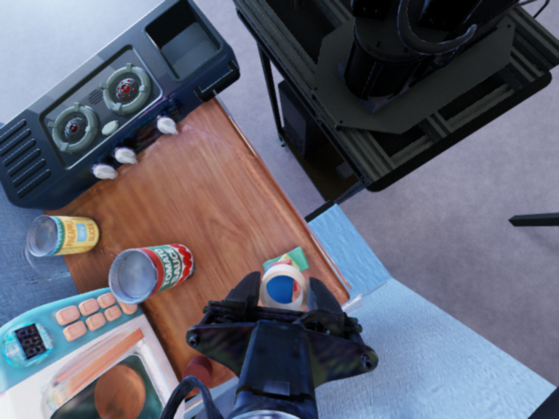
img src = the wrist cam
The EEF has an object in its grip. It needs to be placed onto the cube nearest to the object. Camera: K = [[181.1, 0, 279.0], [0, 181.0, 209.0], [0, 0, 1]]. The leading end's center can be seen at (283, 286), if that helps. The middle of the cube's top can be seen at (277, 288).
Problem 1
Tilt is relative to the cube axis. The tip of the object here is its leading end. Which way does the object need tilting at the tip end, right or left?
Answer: Right
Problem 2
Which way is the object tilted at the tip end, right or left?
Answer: Left
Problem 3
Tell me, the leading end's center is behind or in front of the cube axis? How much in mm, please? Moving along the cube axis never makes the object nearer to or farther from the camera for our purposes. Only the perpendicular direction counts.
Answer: in front, 6.5 mm
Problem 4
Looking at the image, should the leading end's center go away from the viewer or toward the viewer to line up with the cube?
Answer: away
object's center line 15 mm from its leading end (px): (283, 294)
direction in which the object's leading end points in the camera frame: [0.05, -0.04, 1.00]
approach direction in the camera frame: [0.12, 0.11, 0.99]
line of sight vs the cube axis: 19 degrees
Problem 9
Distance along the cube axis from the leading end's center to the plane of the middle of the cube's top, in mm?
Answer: Unclear from this far: roughly 0 to 12 mm. A closer look would settle it.
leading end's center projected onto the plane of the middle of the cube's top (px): (284, 283)
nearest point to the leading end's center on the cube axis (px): (276, 291)
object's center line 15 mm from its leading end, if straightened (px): (282, 291)
